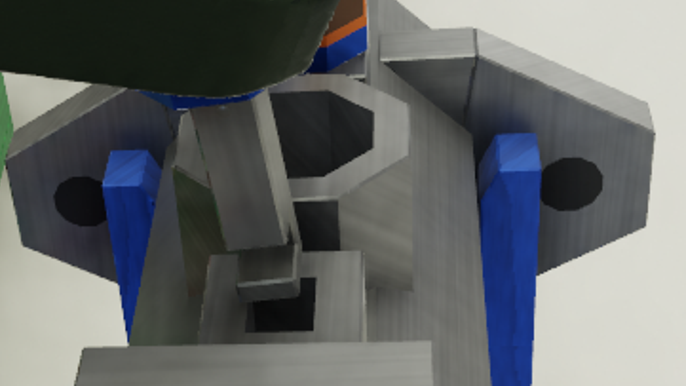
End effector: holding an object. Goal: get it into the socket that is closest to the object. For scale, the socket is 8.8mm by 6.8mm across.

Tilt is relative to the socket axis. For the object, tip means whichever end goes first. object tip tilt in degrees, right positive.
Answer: 6
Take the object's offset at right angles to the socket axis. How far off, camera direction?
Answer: 3.2 mm too far from the camera.
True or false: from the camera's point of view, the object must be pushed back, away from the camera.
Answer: False
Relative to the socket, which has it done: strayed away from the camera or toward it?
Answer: away
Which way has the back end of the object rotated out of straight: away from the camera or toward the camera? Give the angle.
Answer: Toward the camera, 3°
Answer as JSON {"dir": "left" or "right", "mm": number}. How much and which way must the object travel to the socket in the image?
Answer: {"dir": "right", "mm": 0.7}
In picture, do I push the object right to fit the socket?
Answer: Yes
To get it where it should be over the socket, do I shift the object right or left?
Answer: right
